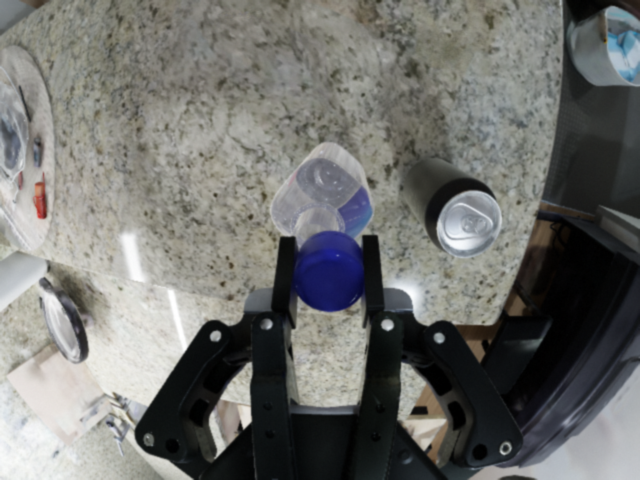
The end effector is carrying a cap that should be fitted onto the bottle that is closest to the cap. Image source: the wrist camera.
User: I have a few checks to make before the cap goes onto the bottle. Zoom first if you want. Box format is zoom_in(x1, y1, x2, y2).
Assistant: zoom_in(240, 170, 400, 330)
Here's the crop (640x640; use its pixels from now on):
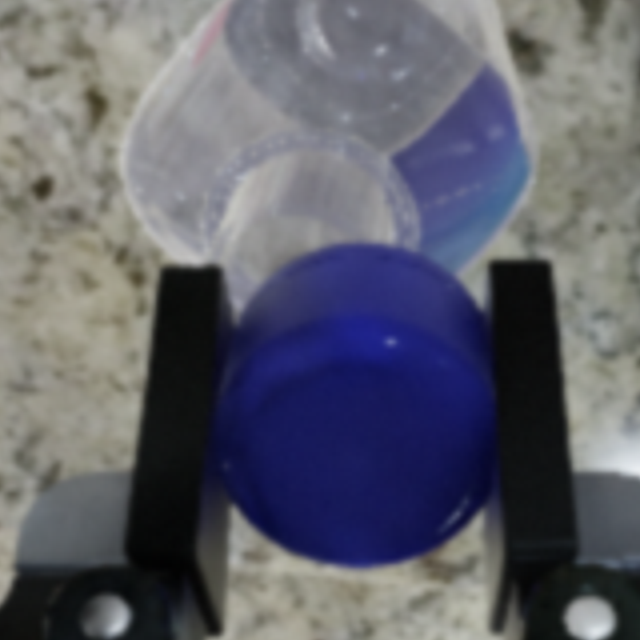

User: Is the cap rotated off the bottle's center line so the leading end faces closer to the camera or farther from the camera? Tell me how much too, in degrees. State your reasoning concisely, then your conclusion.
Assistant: If it were straight, the cap would be seen about 29° from end-on
It's seen about 28° from end-on
Its back end leans 29 - 28 = 1° closer to the camera, so its leading end points farther from the camera
Answer: 1° farther

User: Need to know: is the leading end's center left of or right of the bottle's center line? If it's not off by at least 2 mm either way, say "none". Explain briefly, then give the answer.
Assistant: Leading end at (362, 363), bottle at (294, 291)
Gap along the axis ≈ 18.4 mm
Pushed straight on, it lands at (369, 296)
Its miss has a component of 74.7 px right
Scale that way ≈ 7.51 px/mm
Offset = 74.7 / 7.51 = 9.9 mm
Answer: Right

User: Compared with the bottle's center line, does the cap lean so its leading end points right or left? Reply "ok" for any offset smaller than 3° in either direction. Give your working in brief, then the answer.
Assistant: Leading end at (362, 363)
20 mm back along its center line: (357, 452)
If it were straight, that would be at (352, 455)
The difference has a component of 3.8 px right
At about 9.62 px/mm, that's 3.8 / 9.62 = 0.4 mm
Its back end leans asin(0.4 / 20) = 1° that way, so its leading end points left
Answer: ok

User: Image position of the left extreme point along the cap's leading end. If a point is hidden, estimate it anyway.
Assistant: (233, 342)

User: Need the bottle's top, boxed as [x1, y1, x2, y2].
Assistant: [201, 202, 389, 373]

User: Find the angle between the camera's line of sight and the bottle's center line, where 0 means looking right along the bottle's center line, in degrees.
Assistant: 26

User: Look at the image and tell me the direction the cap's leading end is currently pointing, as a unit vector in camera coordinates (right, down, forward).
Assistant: [0.06, -0.40, 0.92]

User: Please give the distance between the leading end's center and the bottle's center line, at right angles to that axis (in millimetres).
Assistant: 10.0
